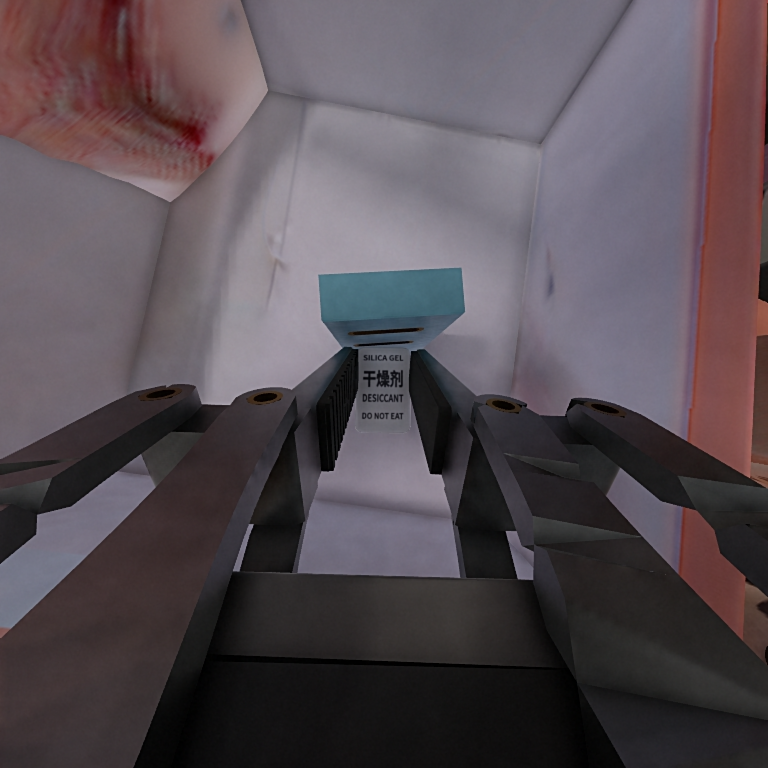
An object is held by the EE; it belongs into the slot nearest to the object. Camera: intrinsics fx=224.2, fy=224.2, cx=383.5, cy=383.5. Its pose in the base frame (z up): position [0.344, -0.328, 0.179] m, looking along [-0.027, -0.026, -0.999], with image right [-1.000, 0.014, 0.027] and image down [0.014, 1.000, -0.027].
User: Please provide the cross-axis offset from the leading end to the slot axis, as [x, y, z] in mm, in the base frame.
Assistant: [-0.4, 0.0, -5.9]
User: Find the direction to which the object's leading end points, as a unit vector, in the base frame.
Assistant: [-0.03, -0.99, -0.12]
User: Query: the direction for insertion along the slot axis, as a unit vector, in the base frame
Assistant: [0.06, -1.00, 0.00]
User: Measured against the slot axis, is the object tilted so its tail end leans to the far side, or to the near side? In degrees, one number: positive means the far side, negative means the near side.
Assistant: -7
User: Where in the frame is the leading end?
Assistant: (383, 347)
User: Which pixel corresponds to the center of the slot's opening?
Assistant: (383, 343)
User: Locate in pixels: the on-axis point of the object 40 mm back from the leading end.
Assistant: (382, 422)
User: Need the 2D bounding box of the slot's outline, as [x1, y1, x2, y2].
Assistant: [356, 341, 410, 346]
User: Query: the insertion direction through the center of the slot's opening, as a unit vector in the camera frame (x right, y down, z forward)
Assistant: [-0.07, -1.00, 0.02]
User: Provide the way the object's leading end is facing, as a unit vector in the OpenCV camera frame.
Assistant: [0.01, -0.99, 0.14]
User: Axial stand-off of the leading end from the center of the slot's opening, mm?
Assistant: 2.9 mm
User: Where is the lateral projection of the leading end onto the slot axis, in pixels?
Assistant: (384, 349)
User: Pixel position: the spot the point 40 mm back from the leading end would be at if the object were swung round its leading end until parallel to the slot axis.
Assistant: (389, 421)
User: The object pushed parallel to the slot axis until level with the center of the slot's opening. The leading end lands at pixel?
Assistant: (383, 341)
